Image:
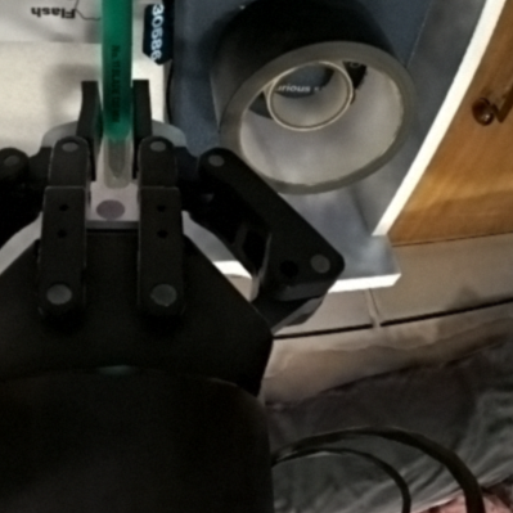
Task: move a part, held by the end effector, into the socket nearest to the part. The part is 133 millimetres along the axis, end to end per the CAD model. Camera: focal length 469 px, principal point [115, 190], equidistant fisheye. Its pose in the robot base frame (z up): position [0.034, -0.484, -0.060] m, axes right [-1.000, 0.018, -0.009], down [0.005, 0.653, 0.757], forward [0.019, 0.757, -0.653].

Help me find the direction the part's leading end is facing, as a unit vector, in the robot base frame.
[0.02, 0.99, -0.13]

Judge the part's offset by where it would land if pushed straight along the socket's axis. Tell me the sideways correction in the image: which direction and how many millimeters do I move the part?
Left, 3.5 mm

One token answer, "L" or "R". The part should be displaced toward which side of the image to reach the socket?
L

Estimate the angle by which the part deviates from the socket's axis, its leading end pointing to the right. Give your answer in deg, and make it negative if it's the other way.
0

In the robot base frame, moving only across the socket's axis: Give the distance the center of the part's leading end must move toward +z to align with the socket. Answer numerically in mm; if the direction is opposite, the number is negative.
0.2

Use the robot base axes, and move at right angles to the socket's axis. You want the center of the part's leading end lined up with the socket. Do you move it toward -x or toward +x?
+x

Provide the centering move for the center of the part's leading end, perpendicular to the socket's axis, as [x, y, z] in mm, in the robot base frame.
[3.5, 0.0, 0.2]

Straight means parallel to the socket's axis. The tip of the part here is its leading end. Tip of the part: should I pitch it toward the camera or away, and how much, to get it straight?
Toward, 8°

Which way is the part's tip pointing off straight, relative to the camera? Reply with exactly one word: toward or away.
away

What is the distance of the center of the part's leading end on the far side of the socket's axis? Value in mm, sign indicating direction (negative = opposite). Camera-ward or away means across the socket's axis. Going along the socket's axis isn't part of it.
0.1
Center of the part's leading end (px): [116, 186]
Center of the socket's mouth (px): [110, 209]
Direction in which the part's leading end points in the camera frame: [0.00, 0.55, 0.84]
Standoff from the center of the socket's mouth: 18.9 mm
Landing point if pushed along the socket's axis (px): [116, 209]
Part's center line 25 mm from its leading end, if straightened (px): [116, 151]
